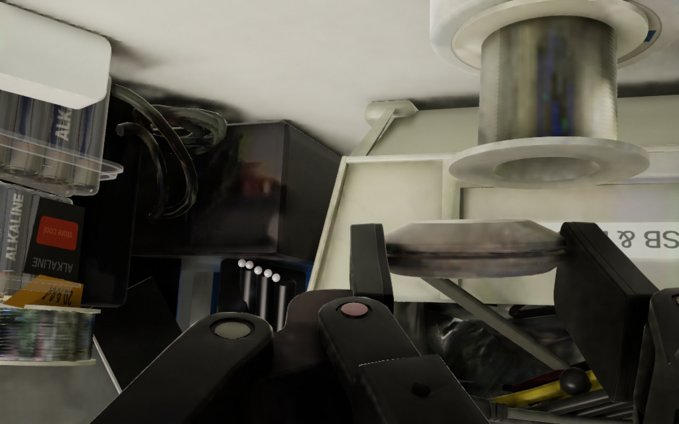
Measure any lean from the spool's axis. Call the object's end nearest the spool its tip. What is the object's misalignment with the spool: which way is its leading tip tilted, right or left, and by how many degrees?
Left, 2 degrees

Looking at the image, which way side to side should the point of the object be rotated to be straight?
Right

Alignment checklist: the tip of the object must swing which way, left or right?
right

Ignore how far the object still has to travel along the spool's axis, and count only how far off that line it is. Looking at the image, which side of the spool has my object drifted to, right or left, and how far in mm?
Left, 16.5 mm

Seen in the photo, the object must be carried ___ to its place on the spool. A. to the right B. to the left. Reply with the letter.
A

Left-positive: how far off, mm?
16.5 mm

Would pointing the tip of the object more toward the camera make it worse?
Yes

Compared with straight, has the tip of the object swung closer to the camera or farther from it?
closer
